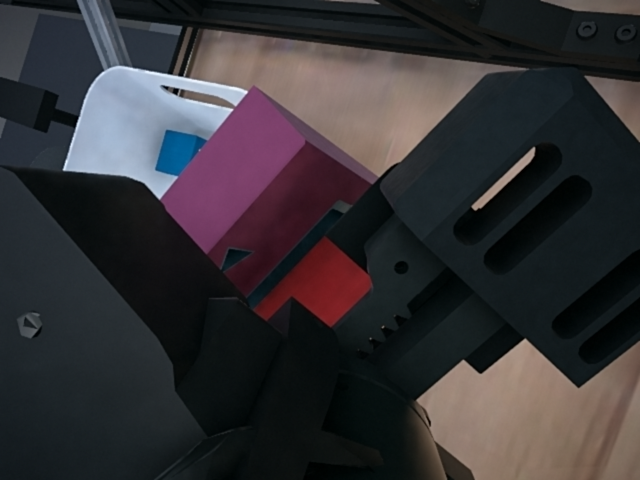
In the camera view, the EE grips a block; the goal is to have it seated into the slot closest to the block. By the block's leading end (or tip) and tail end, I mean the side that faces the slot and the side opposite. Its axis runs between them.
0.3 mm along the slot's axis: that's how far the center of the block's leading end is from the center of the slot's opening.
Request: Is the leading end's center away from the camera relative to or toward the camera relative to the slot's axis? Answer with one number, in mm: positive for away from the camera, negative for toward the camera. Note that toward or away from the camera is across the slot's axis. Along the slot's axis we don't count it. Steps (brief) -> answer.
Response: Leading end at [296, 273], slot at [288, 265]
Gap along the axis ≈ 0.3 mm
Pushed straight in, it lands at [295, 273]
Its miss has a component of 10.2 px away from the camera
Scale that way ≈ 0.88 px/mm
Offset = 10.2 / 0.88 = 11.6 mm
Answer: 11.6
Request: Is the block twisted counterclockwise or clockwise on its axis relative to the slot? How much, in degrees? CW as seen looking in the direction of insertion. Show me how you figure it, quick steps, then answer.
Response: Across its leading end, its midline runs from [250, 320] to [344, 223]
Matched to the slot, that would run from [251, 320] to [344, 223]
So it's rolled about 1° clockwise
Answer: clockwise, 1 degree
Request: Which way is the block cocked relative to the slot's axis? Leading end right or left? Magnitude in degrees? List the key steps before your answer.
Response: Leading end at [296, 273]
20 mm back along its center line: [324, 309]
If it were straight, that would be at [324, 309]
The difference has a component of 0.5 px right
At about 2.43 px/mm, that's 0.5 / 2.43 = 0.2 mm
Its tail end leans asin(0.2 / 20) = 1° that way, so its leading end points left
Answer: left, 1 degree
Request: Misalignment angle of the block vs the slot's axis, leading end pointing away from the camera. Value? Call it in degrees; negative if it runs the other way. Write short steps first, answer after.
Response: If it were straight, the block would be seen about 69° from end-on
It's seen about 70° from end-on
Its tail end leans 70 - 69 = 1° away from the camera, so its leading end points toward the camera
Answer: -1
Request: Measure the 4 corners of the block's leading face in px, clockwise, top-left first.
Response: [337, 220], [351, 226], [259, 319], [241, 321]
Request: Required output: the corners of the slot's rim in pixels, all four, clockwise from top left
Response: [332, 208], [347, 214], [251, 314], [229, 316]
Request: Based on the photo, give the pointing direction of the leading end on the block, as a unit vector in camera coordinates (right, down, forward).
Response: [-0.61, -0.70, 0.37]
